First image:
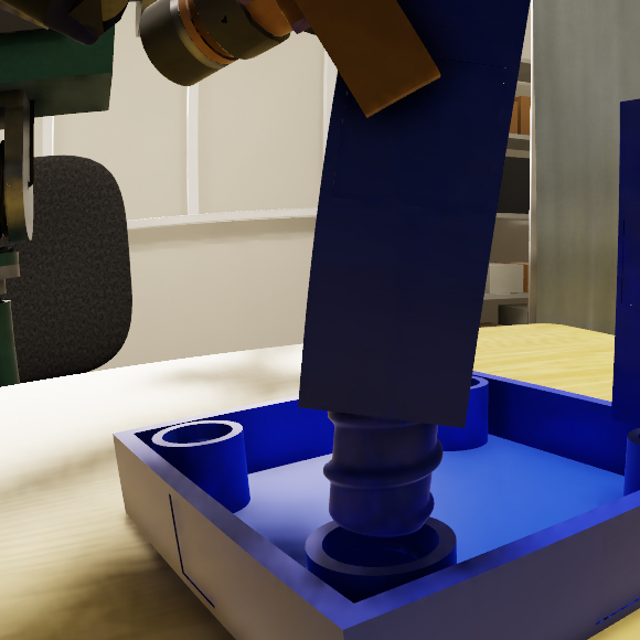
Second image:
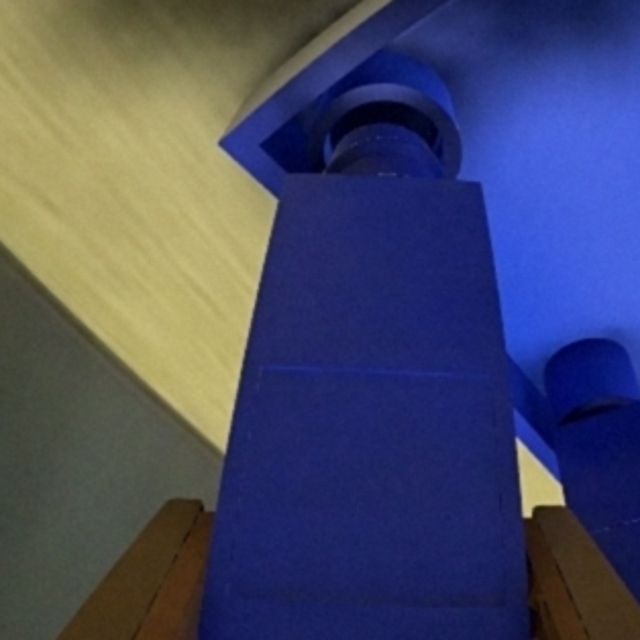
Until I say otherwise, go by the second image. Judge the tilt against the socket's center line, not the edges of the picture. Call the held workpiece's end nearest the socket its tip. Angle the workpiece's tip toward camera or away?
away
